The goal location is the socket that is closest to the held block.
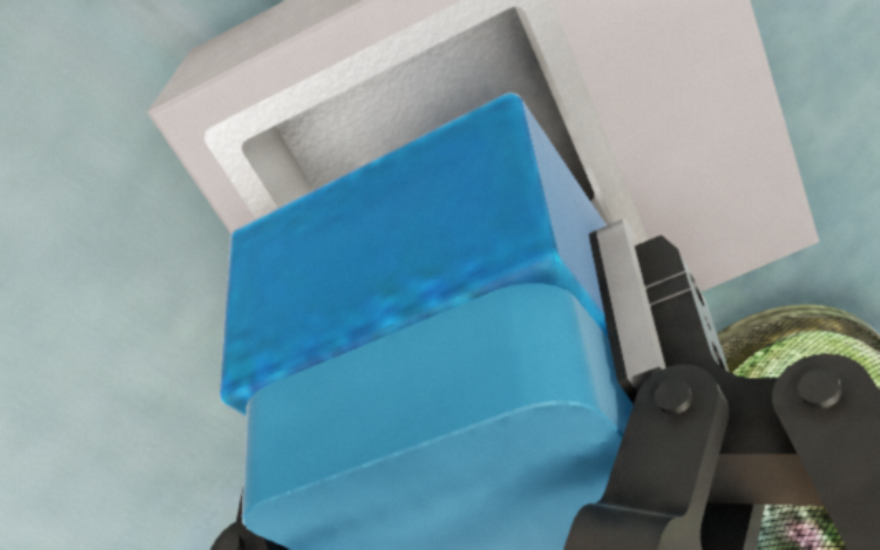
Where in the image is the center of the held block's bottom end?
(445, 250)
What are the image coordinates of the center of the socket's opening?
(443, 204)
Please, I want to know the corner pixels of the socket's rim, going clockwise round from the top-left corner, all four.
(237, 144), (521, 2), (629, 259), (381, 367)
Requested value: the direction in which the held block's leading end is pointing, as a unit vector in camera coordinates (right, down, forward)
[-0.10, -0.78, 0.61]
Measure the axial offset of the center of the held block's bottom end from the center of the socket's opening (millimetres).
21.3 mm
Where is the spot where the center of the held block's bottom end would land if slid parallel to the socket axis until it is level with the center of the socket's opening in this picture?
(438, 207)
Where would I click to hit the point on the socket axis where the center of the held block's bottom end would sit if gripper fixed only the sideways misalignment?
(450, 247)
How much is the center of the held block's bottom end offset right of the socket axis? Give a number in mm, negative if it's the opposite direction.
-1.1
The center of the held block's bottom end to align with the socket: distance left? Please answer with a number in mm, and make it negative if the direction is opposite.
-1.1
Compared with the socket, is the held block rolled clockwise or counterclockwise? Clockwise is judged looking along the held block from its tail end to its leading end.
Counterclockwise
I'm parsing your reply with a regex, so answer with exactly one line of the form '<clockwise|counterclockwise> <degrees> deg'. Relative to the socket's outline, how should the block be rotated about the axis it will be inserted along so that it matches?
clockwise 6.2 deg
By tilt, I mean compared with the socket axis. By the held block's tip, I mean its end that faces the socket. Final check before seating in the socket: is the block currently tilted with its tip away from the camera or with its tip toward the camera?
It is tilted with its tip 22.5° toward the camera.
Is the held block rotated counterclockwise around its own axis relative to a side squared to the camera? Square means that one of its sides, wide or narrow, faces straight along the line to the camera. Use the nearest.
Yes
